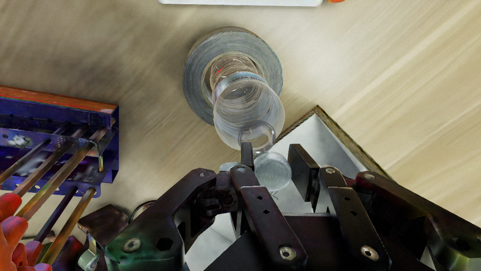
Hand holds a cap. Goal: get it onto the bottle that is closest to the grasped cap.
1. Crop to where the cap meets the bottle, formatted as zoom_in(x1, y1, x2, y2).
zoom_in(210, 100, 310, 200)
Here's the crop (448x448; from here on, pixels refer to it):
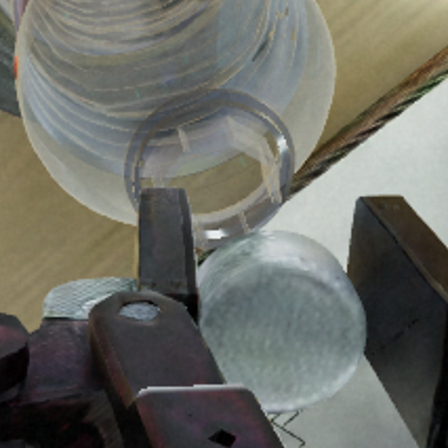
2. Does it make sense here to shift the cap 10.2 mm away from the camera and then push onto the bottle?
Not yet. That move goes the wrong way. Tilt the cap's rear end 6.9 deg away from the camera, pivoting on its leading end. Move the cap 10.2 mm toward the camera. Then slide it straight on.
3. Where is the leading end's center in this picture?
x=268, y=306
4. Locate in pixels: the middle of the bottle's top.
x=218, y=196
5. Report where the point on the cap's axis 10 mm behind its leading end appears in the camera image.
x=280, y=342
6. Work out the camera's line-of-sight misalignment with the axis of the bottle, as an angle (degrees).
33.2 deg
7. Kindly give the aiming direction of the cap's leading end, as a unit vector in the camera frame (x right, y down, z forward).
[-0.07, -0.39, 0.92]
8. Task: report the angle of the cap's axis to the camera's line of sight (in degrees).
32.5 deg
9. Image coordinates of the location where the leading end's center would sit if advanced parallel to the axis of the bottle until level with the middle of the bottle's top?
x=244, y=241
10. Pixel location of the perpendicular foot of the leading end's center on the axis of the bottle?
x=240, y=259
